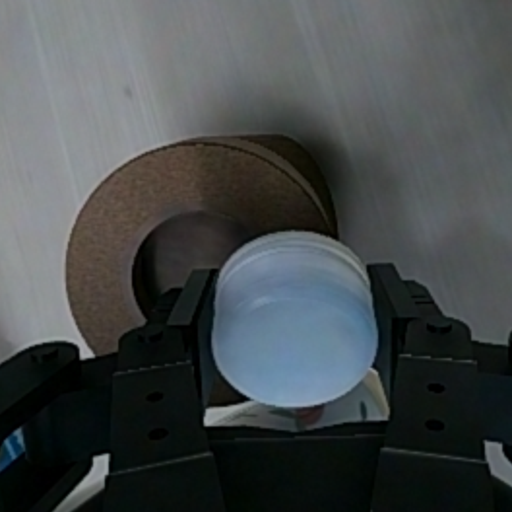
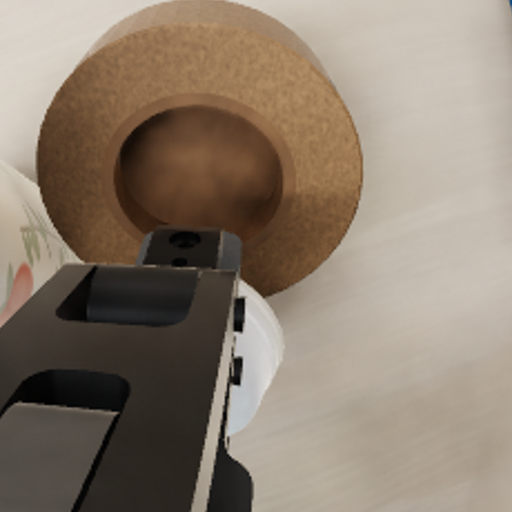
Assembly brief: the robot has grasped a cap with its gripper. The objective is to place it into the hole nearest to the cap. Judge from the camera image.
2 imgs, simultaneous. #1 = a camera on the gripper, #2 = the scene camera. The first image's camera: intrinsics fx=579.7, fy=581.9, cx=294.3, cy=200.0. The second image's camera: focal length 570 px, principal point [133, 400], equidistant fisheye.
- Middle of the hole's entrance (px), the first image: [202, 280]
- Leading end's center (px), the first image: [293, 296]
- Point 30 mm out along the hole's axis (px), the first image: [184, 315]
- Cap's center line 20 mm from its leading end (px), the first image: [295, 349]
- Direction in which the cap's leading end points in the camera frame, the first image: [-0.03, -0.48, 0.88]
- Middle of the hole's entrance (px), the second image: [198, 184]
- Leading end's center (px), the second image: [205, 329]
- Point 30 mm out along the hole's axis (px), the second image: [193, 249]
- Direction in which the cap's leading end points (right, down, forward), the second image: [0.45, -0.71, 0.54]
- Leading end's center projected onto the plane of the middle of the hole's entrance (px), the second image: [208, 270]
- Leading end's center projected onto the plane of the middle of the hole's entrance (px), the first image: [292, 270]
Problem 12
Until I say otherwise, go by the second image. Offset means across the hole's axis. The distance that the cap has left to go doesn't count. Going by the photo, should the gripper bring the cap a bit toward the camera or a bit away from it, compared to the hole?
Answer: A bit toward the camera, 27.8 mm.
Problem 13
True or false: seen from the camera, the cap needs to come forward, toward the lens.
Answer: True
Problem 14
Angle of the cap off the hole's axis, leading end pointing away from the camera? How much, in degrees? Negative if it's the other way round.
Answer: -2
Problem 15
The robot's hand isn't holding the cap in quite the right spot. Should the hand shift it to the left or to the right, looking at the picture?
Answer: It should shift it to the left.
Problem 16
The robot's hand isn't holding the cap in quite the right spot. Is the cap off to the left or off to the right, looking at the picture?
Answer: It's off to the right.
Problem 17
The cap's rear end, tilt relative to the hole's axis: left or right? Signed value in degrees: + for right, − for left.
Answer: -19
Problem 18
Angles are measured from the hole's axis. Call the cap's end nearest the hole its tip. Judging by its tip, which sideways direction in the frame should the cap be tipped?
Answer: Left
